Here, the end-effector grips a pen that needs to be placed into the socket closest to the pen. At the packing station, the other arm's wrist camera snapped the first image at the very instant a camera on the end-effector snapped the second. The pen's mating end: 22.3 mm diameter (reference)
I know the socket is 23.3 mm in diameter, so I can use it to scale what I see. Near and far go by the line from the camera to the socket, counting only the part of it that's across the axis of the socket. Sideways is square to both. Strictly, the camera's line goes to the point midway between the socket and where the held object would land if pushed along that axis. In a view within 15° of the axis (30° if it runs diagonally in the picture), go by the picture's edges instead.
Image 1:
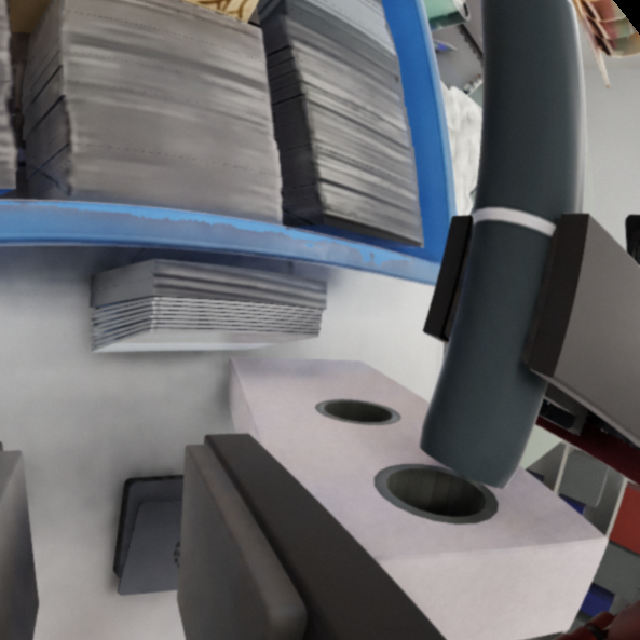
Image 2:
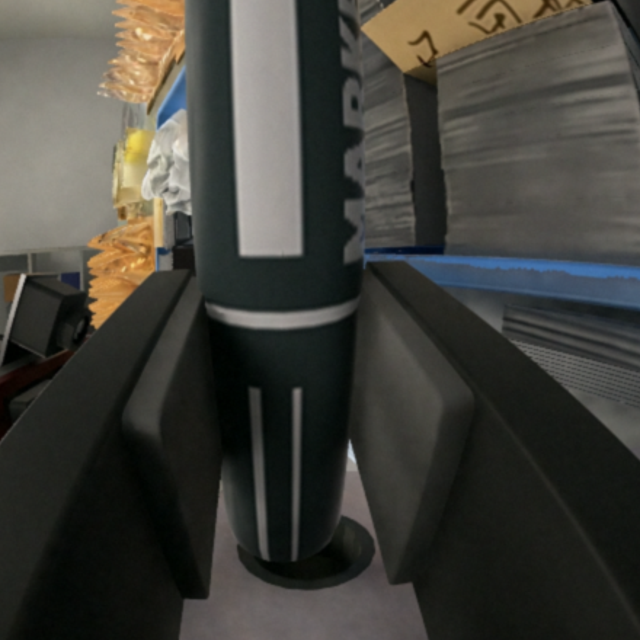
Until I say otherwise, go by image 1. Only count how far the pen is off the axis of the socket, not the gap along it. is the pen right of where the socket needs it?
yes
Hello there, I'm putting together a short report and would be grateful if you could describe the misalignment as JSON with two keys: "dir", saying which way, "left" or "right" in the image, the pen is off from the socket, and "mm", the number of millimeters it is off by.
{"dir": "right", "mm": 5}
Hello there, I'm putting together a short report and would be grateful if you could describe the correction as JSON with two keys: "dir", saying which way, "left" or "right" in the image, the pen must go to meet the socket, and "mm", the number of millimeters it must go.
{"dir": "left", "mm": 5}
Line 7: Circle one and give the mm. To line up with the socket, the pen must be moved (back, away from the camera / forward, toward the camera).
Back, away from the camera, 2 mm
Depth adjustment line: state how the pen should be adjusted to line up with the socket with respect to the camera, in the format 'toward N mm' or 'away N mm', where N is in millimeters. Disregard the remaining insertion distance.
away 2 mm
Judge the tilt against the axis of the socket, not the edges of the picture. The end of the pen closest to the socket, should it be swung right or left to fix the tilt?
It should be swung right.
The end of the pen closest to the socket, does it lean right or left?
It leans left.
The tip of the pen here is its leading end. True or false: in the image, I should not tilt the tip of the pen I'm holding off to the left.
True
